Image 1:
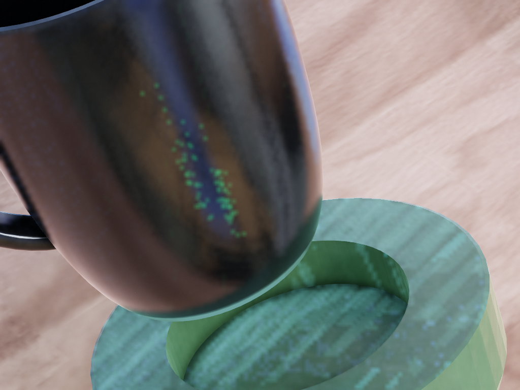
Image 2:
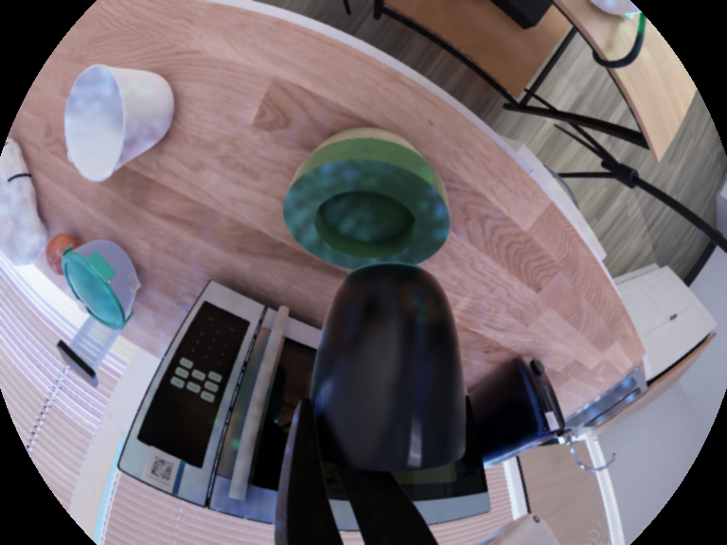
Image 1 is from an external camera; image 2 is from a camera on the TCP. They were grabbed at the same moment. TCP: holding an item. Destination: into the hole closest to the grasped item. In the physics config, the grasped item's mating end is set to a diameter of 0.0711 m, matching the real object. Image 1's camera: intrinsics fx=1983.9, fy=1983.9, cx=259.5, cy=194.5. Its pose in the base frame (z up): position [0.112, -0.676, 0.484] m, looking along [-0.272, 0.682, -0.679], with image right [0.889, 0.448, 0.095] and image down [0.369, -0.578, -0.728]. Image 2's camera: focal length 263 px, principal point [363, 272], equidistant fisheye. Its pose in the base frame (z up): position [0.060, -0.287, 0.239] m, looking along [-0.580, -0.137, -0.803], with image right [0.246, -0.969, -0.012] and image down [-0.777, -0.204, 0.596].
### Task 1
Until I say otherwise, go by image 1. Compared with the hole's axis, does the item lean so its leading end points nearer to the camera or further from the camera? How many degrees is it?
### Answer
2° further
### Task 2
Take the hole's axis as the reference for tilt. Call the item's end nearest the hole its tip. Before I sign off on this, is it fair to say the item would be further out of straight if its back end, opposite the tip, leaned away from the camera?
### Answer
No
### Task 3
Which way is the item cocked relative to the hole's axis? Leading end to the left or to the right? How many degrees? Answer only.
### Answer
4° right
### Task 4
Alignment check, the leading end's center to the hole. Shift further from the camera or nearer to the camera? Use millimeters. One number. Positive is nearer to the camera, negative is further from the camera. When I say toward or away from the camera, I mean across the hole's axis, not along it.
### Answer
-16.9
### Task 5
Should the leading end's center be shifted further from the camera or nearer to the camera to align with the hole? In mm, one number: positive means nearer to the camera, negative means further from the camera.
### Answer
-16.9
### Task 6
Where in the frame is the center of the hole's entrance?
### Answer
[286, 315]
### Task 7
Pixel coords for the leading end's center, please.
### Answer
[216, 251]
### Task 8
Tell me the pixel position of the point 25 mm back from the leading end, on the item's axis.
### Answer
[182, 178]
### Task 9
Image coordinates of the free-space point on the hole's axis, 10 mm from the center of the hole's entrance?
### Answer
[276, 287]
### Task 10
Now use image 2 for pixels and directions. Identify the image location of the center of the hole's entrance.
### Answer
[364, 229]
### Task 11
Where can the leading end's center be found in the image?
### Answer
[390, 283]
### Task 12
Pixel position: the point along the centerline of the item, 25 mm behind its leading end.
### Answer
[390, 321]
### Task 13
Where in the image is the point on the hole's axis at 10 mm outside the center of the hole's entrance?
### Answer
[363, 240]
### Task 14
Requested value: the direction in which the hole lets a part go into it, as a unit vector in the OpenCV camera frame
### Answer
[0.11, -0.86, 0.50]
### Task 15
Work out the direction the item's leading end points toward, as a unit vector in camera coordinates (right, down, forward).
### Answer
[0.06, -0.89, 0.46]
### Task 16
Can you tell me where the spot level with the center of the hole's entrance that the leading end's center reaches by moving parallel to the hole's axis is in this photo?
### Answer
[393, 235]
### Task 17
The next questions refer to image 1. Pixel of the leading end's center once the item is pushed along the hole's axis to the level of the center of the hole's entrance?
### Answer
[255, 362]
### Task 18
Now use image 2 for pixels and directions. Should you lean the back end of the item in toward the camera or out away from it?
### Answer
toward
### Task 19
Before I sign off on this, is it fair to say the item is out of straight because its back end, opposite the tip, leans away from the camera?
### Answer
Yes
